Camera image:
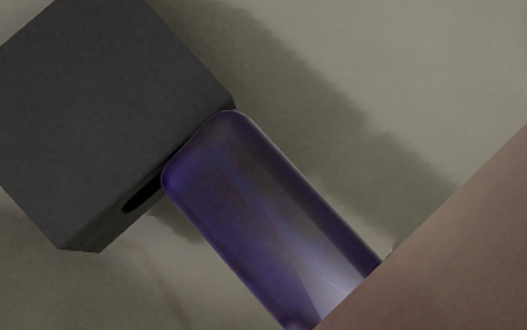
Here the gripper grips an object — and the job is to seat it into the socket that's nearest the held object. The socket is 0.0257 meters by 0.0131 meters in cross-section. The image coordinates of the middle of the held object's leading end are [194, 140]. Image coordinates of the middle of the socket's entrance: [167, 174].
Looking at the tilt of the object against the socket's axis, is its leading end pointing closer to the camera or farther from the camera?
Farther
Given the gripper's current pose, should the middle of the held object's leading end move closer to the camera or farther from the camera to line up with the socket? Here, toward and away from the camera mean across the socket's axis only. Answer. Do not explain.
Farther
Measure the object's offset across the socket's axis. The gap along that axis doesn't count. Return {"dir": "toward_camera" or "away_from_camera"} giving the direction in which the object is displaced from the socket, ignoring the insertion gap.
{"dir": "toward_camera"}
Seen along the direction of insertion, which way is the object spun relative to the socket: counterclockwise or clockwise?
It's spun counterclockwise.
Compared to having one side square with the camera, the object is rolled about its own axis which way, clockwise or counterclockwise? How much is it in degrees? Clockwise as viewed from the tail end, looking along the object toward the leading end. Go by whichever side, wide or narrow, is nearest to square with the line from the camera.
13 degrees counterclockwise
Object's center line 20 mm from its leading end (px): [255, 208]
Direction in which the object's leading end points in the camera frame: [-0.66, -0.71, 0.22]
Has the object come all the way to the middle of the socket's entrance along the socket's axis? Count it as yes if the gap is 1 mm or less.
Yes
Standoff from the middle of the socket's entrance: 0.8 mm
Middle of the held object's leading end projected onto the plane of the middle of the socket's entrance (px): [192, 138]
